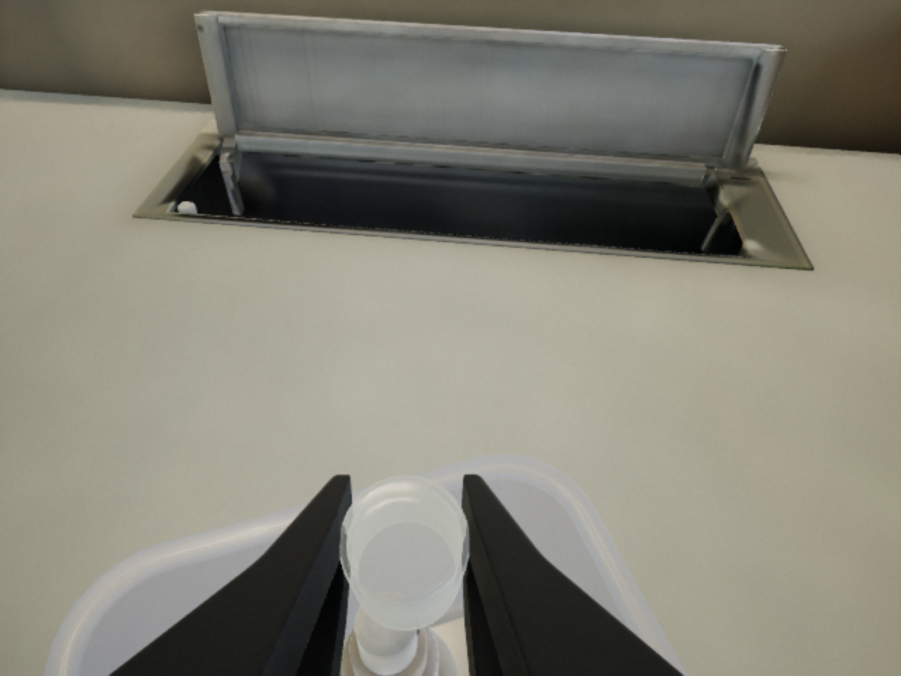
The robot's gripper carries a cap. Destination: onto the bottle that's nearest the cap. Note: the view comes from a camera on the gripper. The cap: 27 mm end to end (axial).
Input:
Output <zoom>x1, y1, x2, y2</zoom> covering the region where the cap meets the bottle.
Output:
<zoom>230, 346, 560, 676</zoom>
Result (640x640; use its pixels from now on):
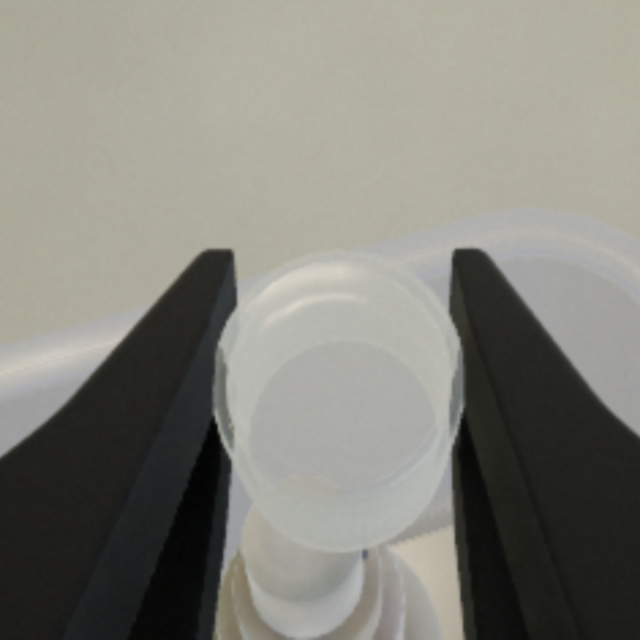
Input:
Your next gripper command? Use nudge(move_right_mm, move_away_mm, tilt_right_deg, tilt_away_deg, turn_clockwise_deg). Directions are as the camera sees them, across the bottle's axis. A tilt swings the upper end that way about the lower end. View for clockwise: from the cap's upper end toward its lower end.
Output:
nudge(-5.3, -1.7, 1, 13, 0)
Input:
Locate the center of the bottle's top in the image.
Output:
[301, 532]
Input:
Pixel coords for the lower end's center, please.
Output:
[343, 436]
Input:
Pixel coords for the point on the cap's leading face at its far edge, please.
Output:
[332, 331]
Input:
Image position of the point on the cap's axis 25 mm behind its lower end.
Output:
[339, 375]
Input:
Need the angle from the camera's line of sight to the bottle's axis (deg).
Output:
20.8°
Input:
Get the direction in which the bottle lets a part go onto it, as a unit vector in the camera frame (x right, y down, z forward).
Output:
[-0.03, 0.71, 0.70]
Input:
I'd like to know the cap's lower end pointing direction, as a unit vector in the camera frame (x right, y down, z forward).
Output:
[-0.05, 0.53, 0.85]
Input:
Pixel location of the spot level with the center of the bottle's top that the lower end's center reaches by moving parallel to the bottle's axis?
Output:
[347, 509]
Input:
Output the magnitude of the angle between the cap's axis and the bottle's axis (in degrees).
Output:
13.2°
